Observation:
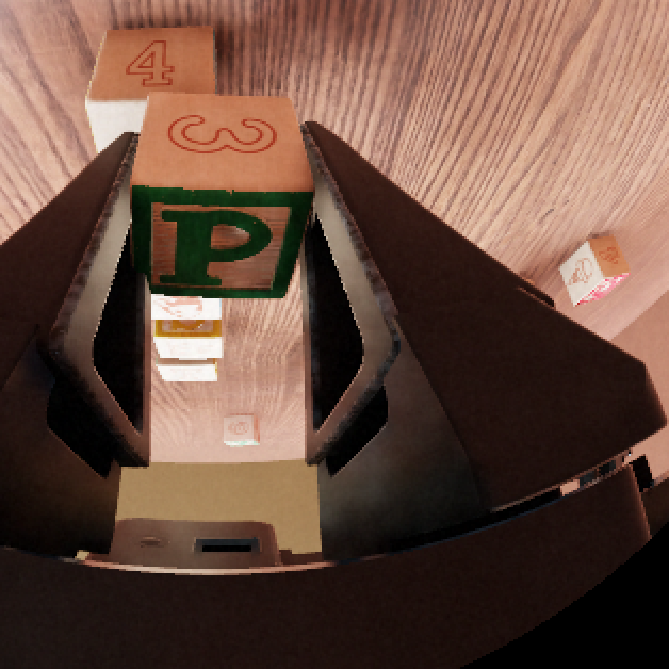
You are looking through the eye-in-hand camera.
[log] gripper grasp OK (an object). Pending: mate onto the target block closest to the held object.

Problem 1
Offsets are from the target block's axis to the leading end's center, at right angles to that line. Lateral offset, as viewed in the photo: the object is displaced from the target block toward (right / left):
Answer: Right

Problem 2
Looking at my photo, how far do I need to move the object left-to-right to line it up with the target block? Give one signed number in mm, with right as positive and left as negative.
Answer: -13.8 mm

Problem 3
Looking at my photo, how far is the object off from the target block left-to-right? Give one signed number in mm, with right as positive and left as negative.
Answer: +13.8 mm

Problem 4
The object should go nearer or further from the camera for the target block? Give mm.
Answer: Further, 7.2 mm.

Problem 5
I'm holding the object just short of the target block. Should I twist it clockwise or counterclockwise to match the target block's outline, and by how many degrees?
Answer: Counterclockwise, 5.3 degrees.

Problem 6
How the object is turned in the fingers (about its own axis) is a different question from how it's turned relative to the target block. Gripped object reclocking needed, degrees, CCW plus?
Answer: +6.2°

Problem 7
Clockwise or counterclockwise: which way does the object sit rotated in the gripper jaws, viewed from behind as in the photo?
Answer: Clockwise

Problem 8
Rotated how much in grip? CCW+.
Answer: -6.2°

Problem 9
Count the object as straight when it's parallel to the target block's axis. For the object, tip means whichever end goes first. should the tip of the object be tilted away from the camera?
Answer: no
